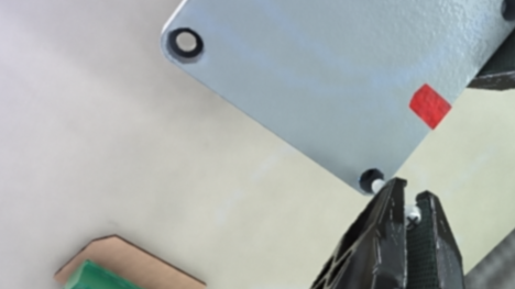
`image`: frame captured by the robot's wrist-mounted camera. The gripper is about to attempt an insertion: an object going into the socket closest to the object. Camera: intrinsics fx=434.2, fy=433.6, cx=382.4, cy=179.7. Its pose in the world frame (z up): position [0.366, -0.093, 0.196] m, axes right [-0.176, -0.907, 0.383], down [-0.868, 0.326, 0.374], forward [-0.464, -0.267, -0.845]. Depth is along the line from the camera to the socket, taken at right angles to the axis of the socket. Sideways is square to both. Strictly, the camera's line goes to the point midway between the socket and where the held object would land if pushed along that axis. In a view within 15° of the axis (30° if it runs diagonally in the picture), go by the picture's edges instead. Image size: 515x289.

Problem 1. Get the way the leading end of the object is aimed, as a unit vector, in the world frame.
[0.01, -0.01, -1.00]
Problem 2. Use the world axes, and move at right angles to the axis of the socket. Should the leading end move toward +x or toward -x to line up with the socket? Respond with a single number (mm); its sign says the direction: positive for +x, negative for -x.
-1.7
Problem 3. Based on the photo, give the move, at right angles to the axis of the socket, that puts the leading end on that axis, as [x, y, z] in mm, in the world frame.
[-1.7, -0.4, 0.0]
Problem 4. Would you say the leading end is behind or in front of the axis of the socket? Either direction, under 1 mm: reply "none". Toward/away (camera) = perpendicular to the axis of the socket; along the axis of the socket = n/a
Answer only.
in front
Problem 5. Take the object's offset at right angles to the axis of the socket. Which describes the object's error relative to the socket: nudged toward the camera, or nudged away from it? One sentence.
It's nudged toward the camera.
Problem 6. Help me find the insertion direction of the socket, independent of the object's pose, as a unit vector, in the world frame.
[0.00, 0.00, -1.00]
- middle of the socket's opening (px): (371, 181)
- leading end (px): (377, 184)
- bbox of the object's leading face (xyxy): [370, 178, 383, 191]
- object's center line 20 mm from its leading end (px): (405, 214)
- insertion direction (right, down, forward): [-0.38, -0.37, 0.84]
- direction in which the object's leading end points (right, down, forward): [-0.38, -0.38, 0.84]
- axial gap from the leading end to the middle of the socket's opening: 6.5 mm
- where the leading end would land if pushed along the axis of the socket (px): (369, 176)
